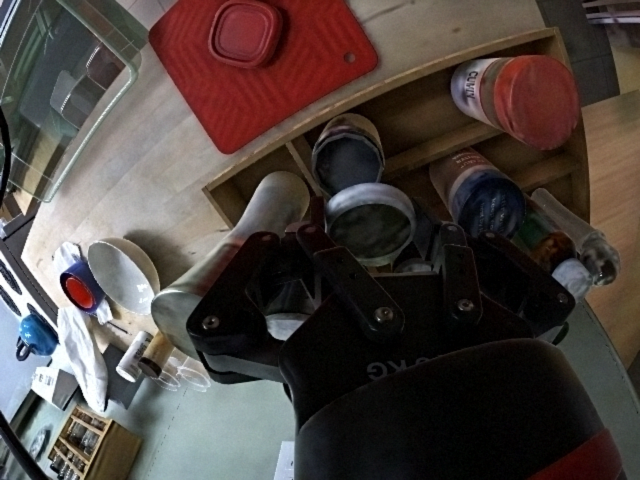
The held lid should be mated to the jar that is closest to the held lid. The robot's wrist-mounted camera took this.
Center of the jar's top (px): (346, 169)
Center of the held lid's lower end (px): (368, 218)
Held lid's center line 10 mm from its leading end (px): (370, 231)
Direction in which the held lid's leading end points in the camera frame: [0.01, -0.77, 0.64]
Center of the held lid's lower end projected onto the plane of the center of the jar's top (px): (367, 193)
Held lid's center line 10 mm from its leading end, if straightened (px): (368, 226)
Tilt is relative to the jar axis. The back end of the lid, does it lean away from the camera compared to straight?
Yes
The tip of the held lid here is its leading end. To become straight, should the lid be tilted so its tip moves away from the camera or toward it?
It should be tilted so its tip moves away from the camera.
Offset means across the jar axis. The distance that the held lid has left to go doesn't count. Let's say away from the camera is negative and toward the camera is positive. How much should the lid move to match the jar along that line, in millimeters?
+17.0 mm
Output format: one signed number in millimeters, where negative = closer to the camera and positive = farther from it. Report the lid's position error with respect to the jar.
17.0
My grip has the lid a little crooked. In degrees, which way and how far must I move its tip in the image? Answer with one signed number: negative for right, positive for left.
-6°
